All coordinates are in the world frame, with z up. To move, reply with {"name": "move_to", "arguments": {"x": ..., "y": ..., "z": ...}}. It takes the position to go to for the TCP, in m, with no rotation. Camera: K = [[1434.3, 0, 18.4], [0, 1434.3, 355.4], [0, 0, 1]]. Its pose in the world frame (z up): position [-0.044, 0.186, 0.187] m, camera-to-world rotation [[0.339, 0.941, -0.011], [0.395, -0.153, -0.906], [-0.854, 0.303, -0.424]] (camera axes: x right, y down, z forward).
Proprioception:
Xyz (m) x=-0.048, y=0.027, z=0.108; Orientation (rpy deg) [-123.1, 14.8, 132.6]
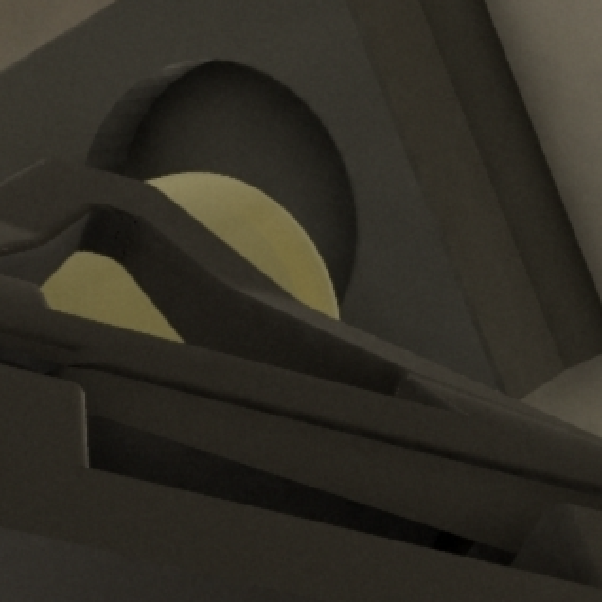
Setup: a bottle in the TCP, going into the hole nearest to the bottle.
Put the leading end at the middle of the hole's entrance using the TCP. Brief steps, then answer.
Now at x=-0.048, y=0.027, z=0.108
Move by x=-0.013, y=-0.002, z=-0.006
x: -0.048 - 0.013 = -0.061
y: 0.027 - 0.002 = 0.025
z: 0.108 - 0.006 = 0.102
Answer: {"name": "move_to", "arguments": {"x": -0.061, "y": 0.025, "z": 0.102}}
